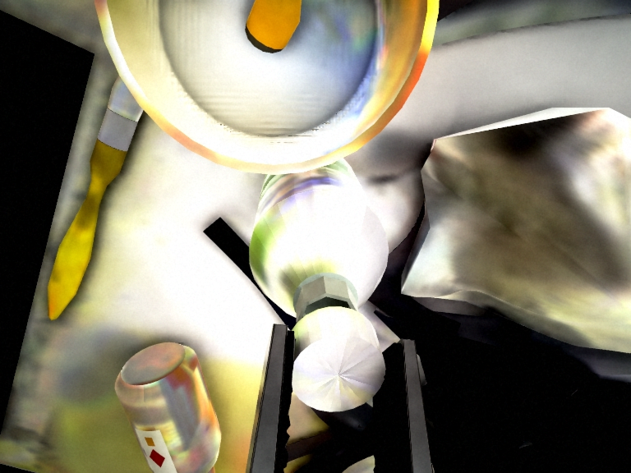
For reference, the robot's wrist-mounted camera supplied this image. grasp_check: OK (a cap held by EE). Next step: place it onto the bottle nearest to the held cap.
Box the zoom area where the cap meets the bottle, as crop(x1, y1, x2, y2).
crop(240, 230, 430, 420)
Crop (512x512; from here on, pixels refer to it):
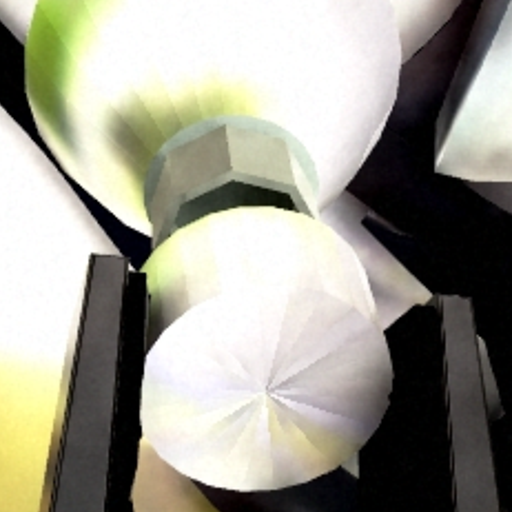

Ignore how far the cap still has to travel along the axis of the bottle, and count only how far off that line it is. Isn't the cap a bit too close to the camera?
Yes

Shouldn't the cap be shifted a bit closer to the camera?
No

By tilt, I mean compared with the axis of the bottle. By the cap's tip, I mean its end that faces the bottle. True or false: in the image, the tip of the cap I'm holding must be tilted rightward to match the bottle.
True

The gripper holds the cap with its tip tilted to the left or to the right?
The tip is tilted to the left.

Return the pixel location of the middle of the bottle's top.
(237, 244)

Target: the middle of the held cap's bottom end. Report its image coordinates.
(246, 298)

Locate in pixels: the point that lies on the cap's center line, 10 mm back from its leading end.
(257, 353)

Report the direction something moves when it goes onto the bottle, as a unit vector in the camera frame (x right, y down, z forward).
[-0.04, -0.39, 0.92]

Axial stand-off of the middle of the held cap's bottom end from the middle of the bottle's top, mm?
17.8 mm

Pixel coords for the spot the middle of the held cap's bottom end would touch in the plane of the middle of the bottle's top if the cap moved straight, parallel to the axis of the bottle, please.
(236, 217)

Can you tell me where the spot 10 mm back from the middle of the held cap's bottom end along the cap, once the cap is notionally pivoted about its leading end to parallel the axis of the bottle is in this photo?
(253, 353)

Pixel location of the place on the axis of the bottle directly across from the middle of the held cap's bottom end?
(248, 328)
